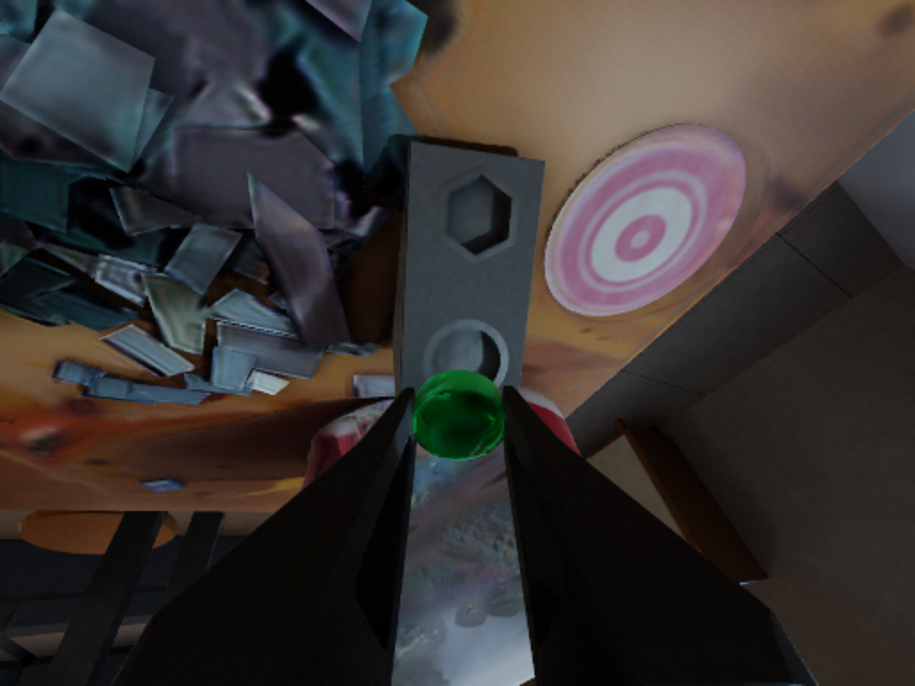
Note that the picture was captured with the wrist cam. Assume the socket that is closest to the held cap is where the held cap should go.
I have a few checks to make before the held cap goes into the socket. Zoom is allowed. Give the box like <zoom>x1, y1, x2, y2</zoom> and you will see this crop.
<zoom>310, 300, 500, 490</zoom>
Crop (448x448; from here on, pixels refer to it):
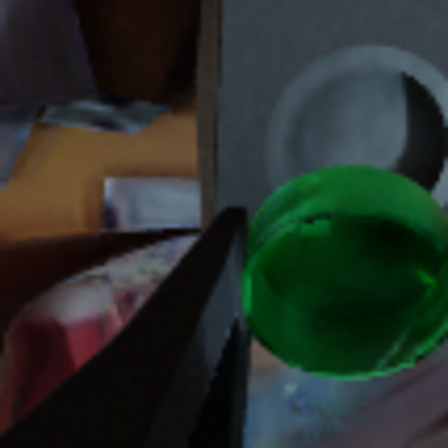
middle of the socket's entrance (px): (368, 148)
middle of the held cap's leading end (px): (350, 246)
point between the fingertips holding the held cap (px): (351, 236)
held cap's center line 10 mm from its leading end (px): (351, 295)
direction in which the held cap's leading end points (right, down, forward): [-0.01, -0.49, 0.87]
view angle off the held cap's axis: 40°
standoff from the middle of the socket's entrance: 32.8 mm
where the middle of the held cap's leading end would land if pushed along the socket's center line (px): (317, 177)
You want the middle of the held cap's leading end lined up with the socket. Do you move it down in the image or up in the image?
up
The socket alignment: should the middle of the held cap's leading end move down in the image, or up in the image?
up
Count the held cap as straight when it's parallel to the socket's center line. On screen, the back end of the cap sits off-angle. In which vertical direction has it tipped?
Down
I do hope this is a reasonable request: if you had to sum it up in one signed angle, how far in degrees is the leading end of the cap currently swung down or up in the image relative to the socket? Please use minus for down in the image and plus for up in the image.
+17°
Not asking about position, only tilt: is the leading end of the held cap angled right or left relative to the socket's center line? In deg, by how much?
10° right
